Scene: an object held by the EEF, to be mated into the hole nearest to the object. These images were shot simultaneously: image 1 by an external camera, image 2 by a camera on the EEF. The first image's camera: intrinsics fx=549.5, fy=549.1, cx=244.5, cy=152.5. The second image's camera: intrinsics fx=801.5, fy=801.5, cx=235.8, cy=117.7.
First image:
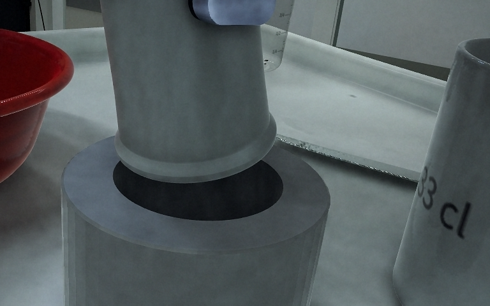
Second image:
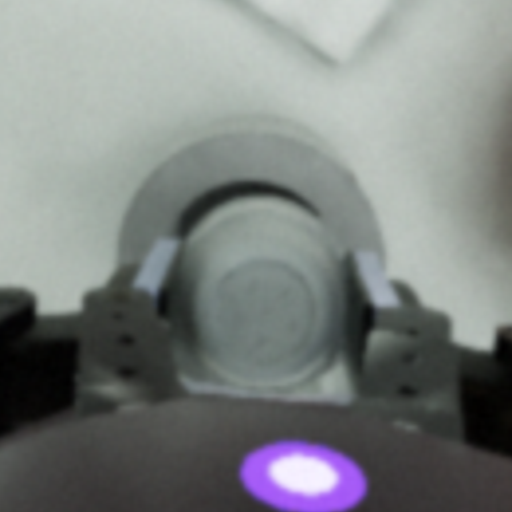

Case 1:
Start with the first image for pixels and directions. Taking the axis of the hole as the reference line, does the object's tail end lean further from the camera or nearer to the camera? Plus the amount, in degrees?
nearer, 8.8°
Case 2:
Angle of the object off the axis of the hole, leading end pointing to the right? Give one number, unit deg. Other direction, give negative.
10.0
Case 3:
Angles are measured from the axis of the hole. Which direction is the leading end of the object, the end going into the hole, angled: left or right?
right
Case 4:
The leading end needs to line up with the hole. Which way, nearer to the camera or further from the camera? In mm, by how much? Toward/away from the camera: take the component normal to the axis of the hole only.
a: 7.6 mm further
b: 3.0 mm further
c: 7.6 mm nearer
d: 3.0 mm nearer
d
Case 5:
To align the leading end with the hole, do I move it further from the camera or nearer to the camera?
nearer
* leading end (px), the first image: (196, 137)
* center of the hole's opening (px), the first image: (199, 176)
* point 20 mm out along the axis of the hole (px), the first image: (205, 112)
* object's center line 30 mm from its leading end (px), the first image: (184, 39)
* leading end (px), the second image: (261, 281)
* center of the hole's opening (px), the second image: (249, 266)
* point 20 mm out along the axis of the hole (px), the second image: (247, 288)
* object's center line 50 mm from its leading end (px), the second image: (262, 299)
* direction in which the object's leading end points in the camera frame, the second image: [0.03, 0.12, 0.99]
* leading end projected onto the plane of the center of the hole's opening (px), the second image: (261, 269)
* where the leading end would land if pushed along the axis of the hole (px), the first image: (193, 171)
